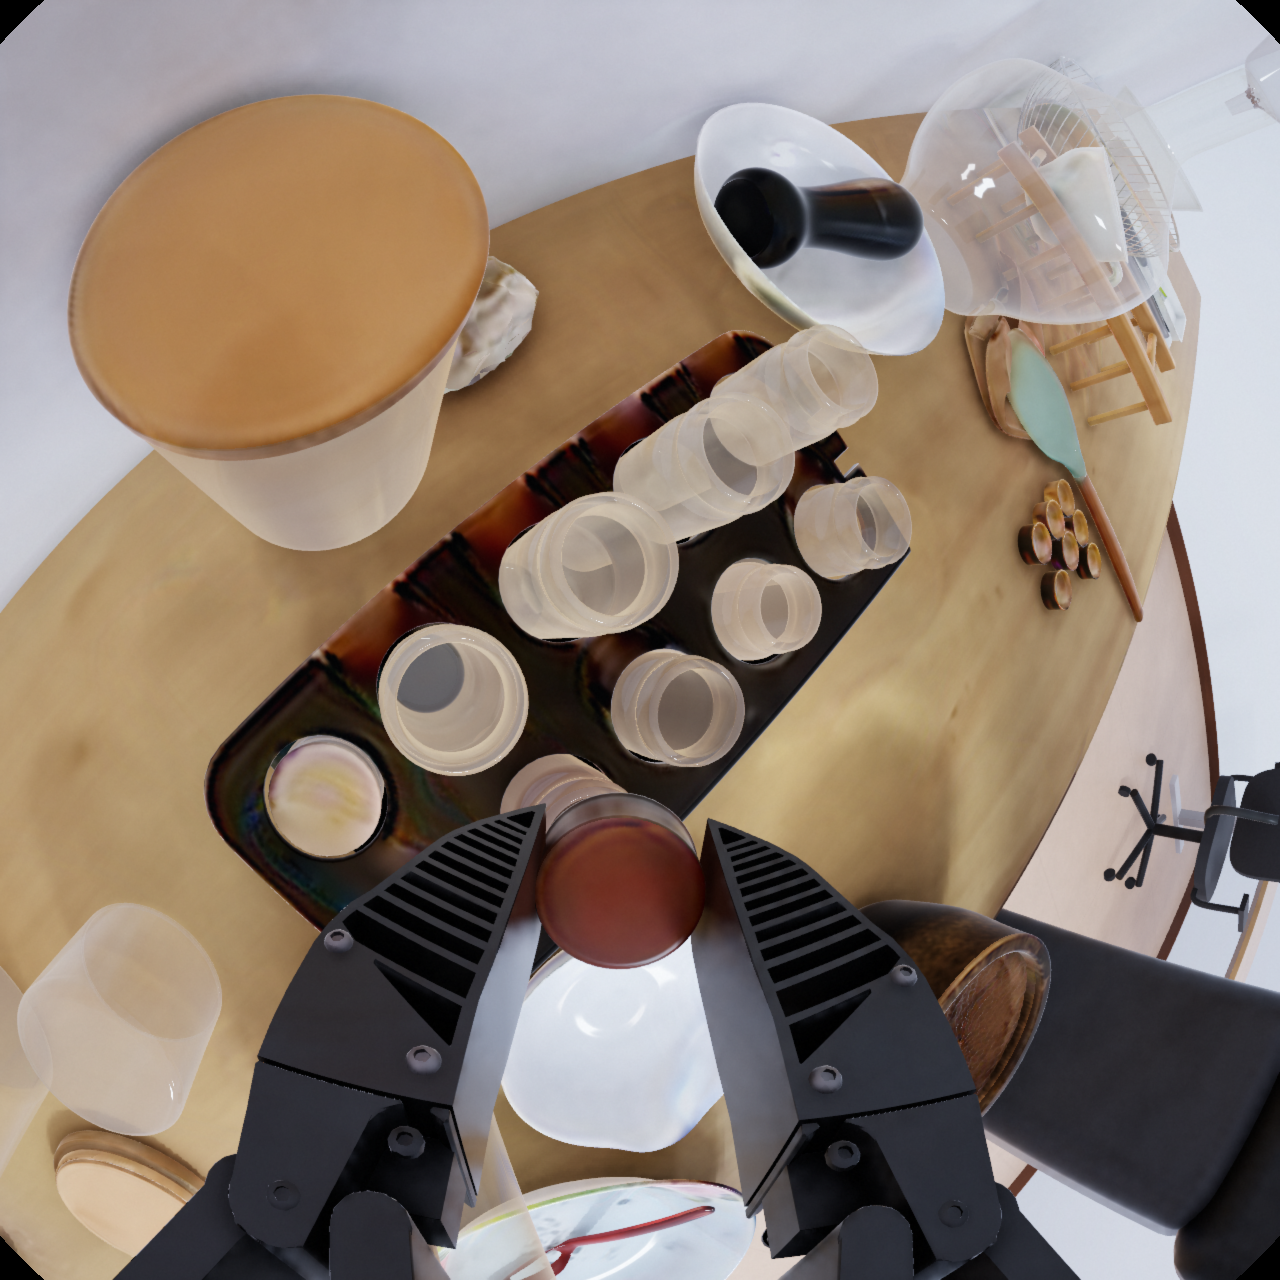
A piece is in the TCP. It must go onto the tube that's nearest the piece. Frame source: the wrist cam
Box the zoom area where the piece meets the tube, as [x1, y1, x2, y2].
[470, 700, 740, 970]
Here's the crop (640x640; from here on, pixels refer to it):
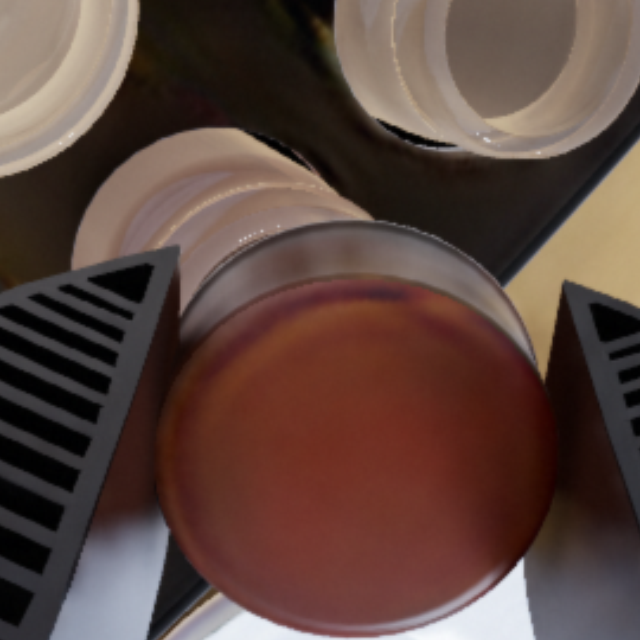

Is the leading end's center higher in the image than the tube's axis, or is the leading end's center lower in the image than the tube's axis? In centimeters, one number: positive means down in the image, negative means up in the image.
0.0

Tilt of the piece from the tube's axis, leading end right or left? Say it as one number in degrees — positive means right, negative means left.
+19

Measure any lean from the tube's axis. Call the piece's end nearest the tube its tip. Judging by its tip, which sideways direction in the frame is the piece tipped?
Right

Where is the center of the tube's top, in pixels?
(296, 346)

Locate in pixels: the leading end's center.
(350, 398)

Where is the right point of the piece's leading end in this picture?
(538, 392)

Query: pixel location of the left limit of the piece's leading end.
(160, 397)

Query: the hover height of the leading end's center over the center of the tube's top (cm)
1.3 cm

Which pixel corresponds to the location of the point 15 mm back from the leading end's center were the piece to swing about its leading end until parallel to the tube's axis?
(425, 465)

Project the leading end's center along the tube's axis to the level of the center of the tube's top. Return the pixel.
(298, 350)
